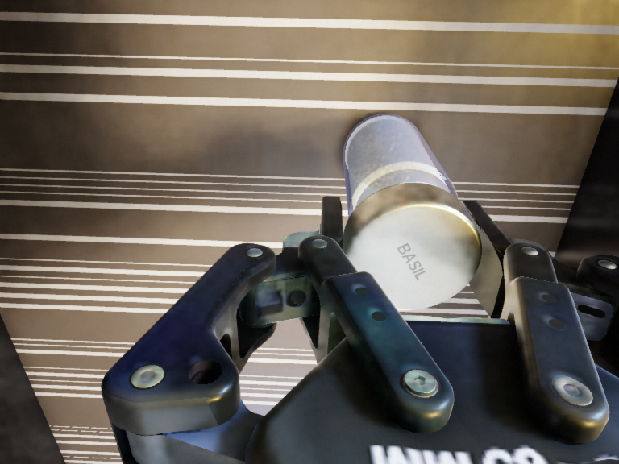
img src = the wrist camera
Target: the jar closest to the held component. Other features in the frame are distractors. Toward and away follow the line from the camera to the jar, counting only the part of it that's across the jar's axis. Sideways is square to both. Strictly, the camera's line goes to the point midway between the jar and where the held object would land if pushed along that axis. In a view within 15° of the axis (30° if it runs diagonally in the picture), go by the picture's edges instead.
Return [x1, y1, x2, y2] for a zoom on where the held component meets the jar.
[260, 100, 470, 310]
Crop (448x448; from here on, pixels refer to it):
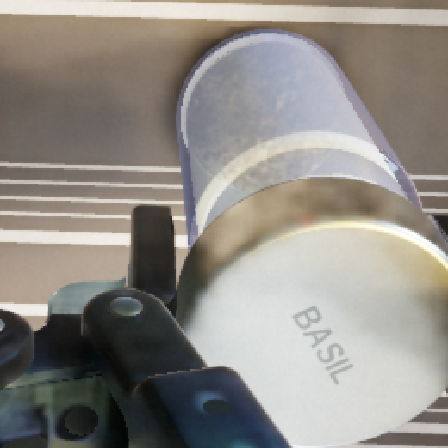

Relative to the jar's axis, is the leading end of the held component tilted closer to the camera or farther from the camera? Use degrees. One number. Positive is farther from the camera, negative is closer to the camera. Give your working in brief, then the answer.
Leading end at (311, 295)
10 mm back along its center line: (321, 331)
If it were straight, that would be at (321, 327)
The difference has a component of 3.5 px farther from the camera
At about 5.3 px/mm, that's 3.5 / 5.3 = 0.7 mm
Its rear end leans asin(0.7 / 10) = 4° that way, so its leading end points closer to the camera
Answer: -4

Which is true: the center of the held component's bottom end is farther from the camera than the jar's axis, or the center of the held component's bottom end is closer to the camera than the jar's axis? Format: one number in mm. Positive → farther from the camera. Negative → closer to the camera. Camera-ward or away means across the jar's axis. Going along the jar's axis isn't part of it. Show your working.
Leading end at (311, 295), jar at (306, 246)
Gap along the axis ≈ 21.3 mm
Pushed straight on, it lands at (292, 236)
Its miss has a component of 13.5 px closer to the camera
Scale that way ≈ 4.69 px/mm
Offset = 13.5 / 4.69 = 2.9 mm
Answer: -2.9

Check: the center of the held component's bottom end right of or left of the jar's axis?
left

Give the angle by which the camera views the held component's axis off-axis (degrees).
36°

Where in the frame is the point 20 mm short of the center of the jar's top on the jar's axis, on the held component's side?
(325, 301)

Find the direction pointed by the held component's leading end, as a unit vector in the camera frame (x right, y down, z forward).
[0.02, -0.55, 0.83]
